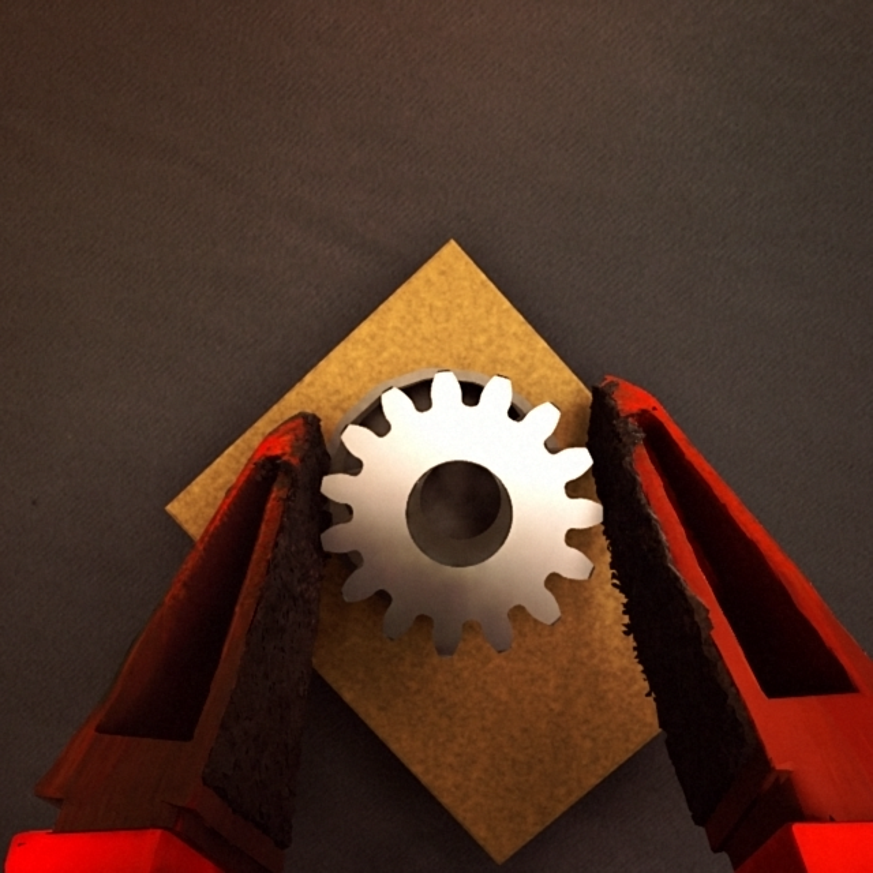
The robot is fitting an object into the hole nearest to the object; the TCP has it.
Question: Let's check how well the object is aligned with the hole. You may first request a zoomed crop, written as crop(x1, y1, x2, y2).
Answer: crop(270, 230, 740, 700)
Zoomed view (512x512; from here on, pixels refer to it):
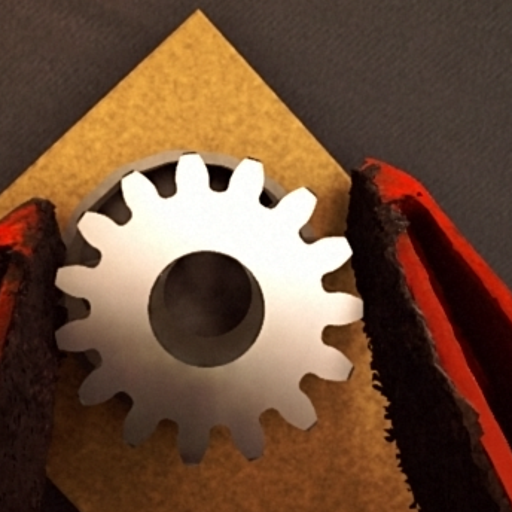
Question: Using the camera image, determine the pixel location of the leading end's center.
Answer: [207, 292]
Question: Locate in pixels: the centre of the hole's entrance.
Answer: [187, 286]
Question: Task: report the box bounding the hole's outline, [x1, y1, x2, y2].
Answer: [64, 161, 313, 407]
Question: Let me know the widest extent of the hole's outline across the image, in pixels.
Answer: 249 px
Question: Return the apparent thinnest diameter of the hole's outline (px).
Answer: 244 px
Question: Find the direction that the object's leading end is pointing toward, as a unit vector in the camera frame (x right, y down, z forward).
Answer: [0.05, 0.01, 1.00]
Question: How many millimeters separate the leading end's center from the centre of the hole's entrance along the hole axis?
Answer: Unclear from nearly end-on: roughly 0 to 13 mm. A side view would settle it.
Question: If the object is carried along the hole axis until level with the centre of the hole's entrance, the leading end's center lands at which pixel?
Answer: [207, 290]
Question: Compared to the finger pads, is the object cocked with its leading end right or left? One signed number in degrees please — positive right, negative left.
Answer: 0
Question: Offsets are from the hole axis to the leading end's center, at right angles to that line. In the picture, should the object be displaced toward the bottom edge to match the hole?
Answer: No
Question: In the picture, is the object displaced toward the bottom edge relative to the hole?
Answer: Yes
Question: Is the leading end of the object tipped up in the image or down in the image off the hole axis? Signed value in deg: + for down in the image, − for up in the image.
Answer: 5
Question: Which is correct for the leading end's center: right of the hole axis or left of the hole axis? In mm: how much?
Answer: Right, 3.5 mm
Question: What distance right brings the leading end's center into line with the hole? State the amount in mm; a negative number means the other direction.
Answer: -3.5
